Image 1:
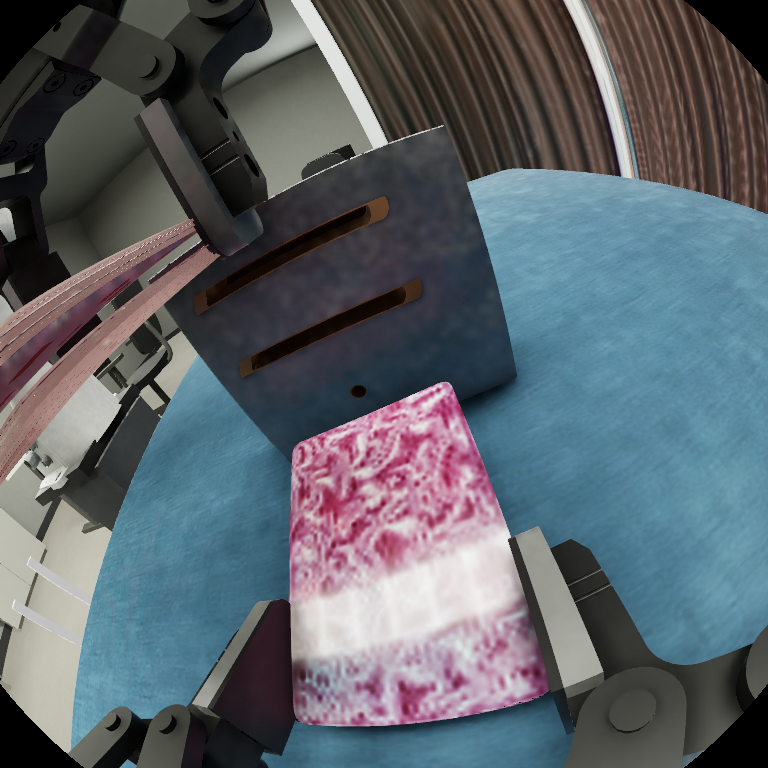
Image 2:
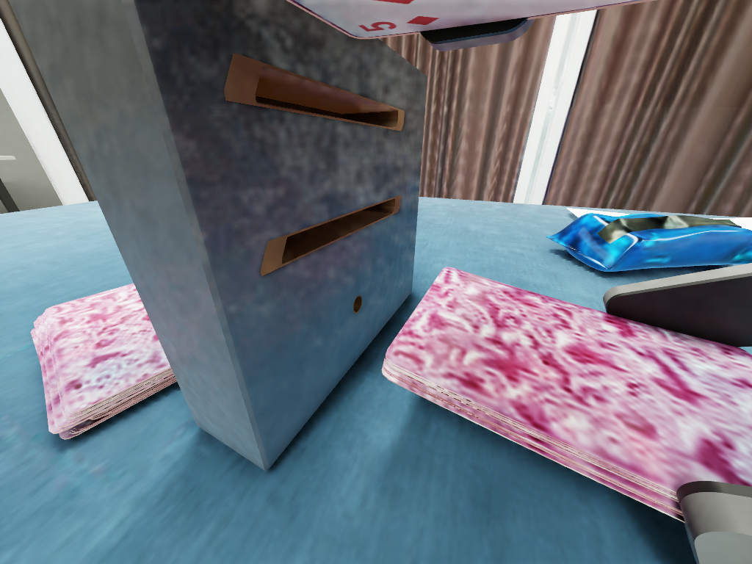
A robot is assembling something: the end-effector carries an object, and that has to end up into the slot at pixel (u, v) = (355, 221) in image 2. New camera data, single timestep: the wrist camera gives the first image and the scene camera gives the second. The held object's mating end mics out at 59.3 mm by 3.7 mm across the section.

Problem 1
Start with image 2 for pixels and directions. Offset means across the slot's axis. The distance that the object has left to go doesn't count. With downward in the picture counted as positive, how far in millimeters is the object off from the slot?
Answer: +21.6 mm
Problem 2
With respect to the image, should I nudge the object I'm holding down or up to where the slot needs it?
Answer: up
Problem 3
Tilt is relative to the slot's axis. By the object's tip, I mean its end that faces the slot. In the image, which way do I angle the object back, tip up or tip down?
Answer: Tip down
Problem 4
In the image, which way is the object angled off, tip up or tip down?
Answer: Tip up
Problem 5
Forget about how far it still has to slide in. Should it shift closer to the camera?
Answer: Yes
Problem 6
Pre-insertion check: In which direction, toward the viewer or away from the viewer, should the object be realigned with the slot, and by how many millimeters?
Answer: Toward the viewer, 13.0 mm
